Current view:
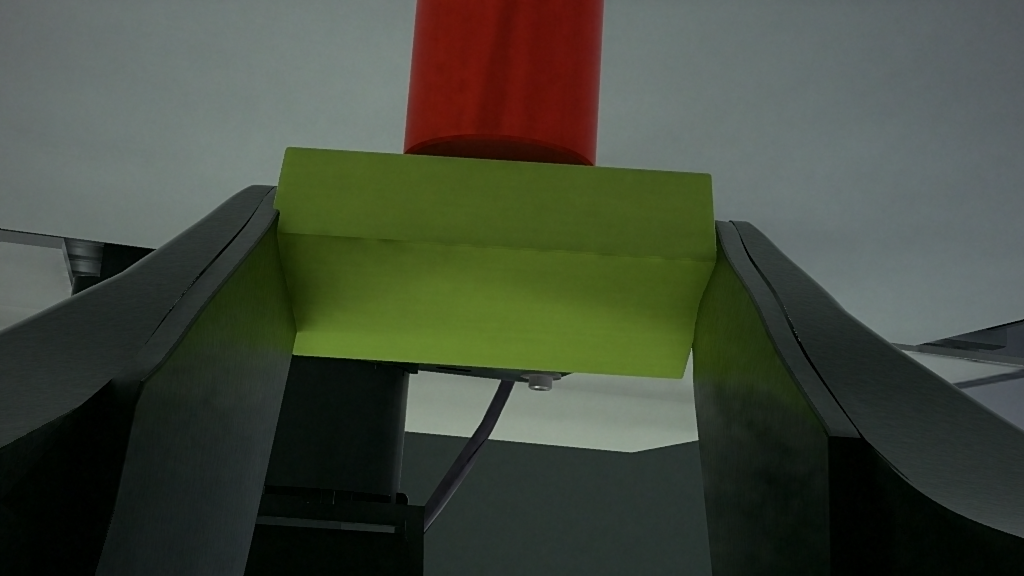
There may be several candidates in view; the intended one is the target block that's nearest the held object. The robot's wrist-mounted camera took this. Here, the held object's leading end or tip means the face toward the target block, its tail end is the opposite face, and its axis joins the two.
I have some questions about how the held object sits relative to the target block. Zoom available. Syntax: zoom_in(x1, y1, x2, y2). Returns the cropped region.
zoom_in(250, 0, 820, 570)
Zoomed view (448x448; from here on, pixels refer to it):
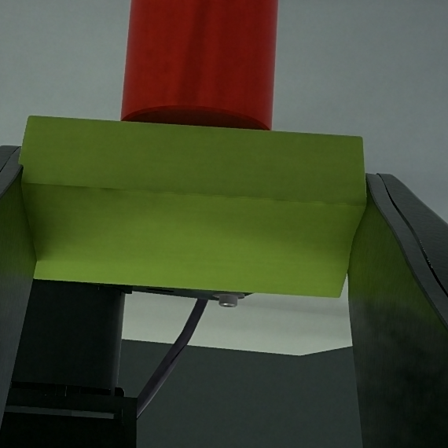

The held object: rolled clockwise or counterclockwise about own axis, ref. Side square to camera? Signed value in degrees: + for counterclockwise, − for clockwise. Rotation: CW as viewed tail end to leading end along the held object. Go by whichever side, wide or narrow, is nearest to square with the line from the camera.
1

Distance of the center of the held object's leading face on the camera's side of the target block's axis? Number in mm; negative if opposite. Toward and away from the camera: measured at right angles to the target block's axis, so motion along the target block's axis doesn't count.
-0.2

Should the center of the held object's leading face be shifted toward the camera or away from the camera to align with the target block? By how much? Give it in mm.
toward, 0.2 mm

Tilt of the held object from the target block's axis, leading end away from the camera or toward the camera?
away

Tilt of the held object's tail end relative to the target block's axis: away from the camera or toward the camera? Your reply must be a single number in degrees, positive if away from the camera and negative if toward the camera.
-23
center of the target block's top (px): [195, 134]
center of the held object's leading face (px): [193, 178]
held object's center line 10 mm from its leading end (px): [189, 228]
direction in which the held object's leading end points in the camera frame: [0.05, -0.81, 0.59]
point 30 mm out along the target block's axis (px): [182, 318]
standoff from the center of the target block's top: 7.3 mm
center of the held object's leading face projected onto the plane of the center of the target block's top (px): [196, 134]
